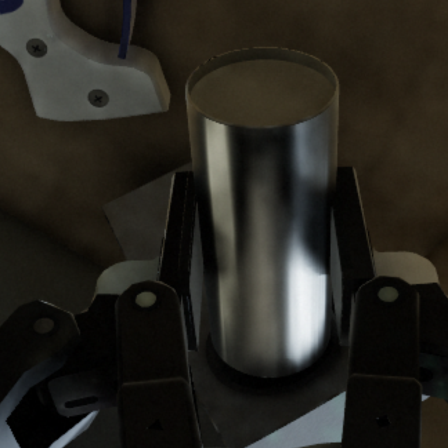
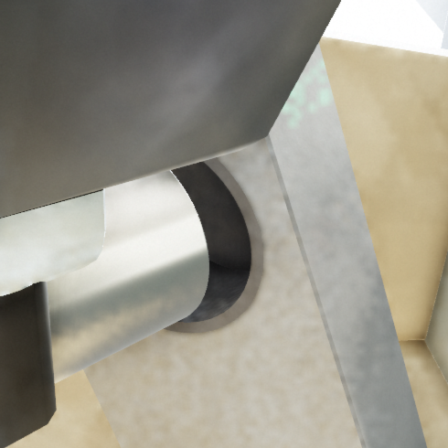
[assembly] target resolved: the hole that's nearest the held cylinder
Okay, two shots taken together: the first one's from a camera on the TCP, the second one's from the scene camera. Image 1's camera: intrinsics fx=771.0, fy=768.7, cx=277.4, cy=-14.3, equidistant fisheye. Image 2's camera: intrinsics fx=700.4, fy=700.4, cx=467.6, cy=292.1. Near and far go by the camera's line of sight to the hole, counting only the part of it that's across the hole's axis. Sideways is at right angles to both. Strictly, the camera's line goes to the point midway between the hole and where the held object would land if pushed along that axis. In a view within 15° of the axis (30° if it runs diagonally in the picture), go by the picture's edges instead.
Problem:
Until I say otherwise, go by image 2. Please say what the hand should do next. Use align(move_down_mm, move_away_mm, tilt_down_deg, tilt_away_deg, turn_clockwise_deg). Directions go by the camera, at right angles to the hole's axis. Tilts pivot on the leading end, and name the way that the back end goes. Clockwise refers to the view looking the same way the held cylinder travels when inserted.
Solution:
align(1.7, 1.2, 9, -11, 0)
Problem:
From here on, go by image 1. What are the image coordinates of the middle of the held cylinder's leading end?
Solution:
(270, 331)
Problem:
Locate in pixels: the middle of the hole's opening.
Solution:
(274, 336)
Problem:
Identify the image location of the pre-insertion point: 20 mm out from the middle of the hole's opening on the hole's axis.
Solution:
(253, 290)
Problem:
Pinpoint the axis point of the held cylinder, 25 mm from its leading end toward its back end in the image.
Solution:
(268, 266)
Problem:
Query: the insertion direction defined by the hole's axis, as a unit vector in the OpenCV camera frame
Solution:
[0.26, 0.87, 0.43]
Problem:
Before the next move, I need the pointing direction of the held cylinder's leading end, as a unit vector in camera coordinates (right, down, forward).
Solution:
[0.02, 0.91, 0.42]
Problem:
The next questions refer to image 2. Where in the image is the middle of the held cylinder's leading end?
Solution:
(137, 232)
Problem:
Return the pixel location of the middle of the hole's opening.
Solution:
(158, 233)
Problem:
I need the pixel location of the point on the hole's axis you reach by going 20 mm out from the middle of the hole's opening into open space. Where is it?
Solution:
(73, 283)
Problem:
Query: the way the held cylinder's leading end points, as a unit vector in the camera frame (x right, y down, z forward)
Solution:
[0.45, -0.37, 0.81]
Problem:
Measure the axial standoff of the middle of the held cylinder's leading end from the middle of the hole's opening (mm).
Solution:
5.0
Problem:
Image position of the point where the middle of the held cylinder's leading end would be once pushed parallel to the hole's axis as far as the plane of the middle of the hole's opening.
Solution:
(156, 221)
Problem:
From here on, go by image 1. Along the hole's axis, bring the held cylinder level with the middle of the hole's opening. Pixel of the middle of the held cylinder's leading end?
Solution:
(275, 342)
